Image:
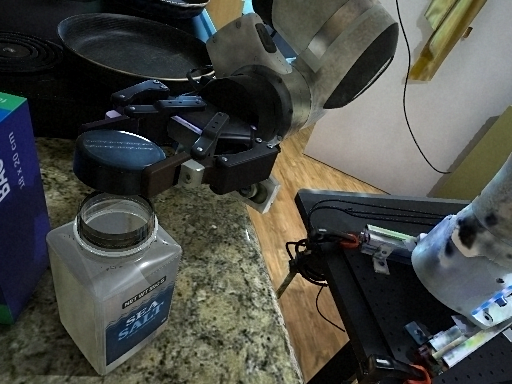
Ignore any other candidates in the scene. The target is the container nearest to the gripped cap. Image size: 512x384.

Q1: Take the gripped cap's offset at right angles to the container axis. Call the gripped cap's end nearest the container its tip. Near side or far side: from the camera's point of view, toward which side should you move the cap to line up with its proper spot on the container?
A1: Near side
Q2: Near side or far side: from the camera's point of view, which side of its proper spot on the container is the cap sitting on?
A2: Far side
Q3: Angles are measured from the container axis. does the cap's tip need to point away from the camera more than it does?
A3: yes
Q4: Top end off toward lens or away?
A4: away
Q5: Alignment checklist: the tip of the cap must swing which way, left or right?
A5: right
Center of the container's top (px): [117, 208]
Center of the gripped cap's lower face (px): [118, 173]
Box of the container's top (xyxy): [77, 184, 155, 235]
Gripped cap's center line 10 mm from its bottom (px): [120, 160]
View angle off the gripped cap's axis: 60 deg
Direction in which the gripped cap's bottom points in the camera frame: [-0.34, 0.83, 0.44]
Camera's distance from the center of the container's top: 24.8 cm
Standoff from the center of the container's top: 1.96 cm
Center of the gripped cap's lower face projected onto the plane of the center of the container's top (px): [118, 194]
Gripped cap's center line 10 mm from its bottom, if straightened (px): [118, 161]
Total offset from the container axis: 1.39 cm
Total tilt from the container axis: 12 deg
